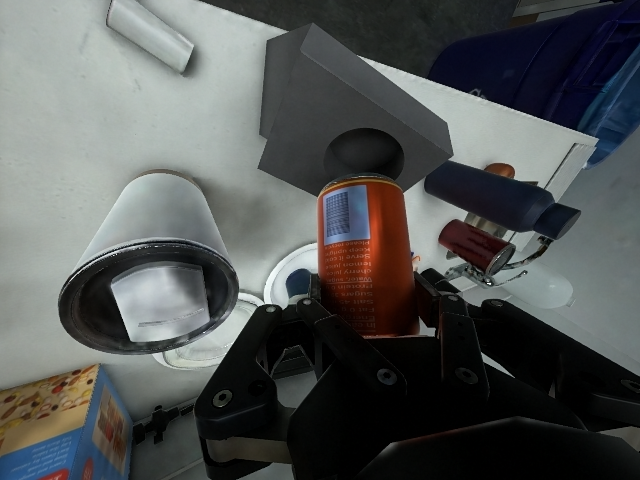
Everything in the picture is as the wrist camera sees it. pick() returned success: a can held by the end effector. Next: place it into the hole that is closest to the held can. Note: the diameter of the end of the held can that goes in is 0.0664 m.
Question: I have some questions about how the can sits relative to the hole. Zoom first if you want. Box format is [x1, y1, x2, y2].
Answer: [180, 90, 510, 420]
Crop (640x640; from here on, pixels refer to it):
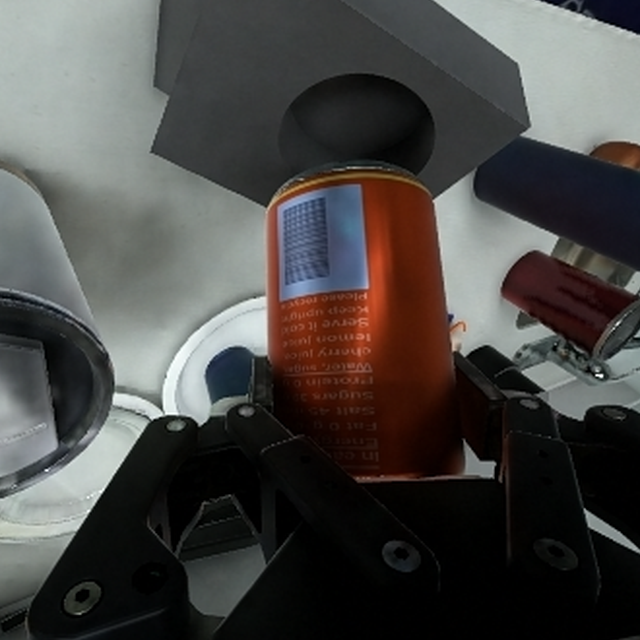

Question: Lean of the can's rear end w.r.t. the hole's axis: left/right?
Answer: right

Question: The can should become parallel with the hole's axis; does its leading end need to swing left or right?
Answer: right

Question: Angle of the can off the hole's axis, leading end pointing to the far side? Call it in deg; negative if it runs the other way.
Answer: -17

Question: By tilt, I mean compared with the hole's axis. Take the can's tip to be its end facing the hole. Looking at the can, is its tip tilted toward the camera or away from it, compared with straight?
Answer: toward

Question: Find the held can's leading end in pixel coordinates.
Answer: (345, 193)

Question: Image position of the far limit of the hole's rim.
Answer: (347, 199)

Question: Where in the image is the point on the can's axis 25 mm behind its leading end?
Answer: (348, 251)

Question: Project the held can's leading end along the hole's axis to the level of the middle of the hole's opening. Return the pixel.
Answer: (350, 145)

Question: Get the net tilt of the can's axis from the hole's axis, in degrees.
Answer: 19
